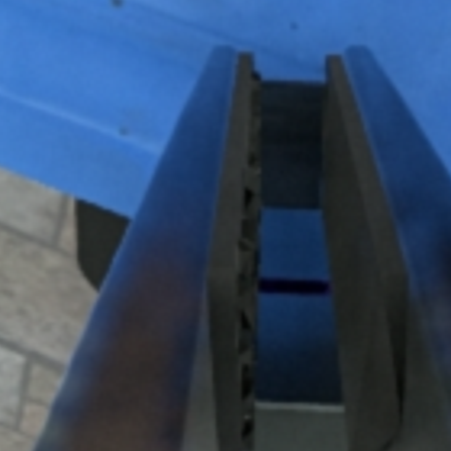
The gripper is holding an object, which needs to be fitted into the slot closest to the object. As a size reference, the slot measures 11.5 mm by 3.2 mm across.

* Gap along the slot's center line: 13.0 mm
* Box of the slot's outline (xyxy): [254, 278, 328, 294]
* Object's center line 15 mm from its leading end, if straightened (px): (291, 116)
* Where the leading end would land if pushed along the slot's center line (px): (287, 277)
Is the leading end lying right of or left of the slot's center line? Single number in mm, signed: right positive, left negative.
-0.7
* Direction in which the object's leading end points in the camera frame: [0.01, 0.90, 0.44]
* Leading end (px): (289, 209)
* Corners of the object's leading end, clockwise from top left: (255, 206), (323, 209), (323, 212), (255, 208)
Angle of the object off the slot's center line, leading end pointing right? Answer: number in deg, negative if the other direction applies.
0
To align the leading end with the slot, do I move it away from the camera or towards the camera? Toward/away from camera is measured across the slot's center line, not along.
Towards
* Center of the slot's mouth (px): (291, 286)
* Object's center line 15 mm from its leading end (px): (292, 115)
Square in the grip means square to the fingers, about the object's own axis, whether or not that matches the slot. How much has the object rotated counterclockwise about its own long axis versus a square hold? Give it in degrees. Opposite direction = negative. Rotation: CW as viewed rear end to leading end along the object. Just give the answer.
-4
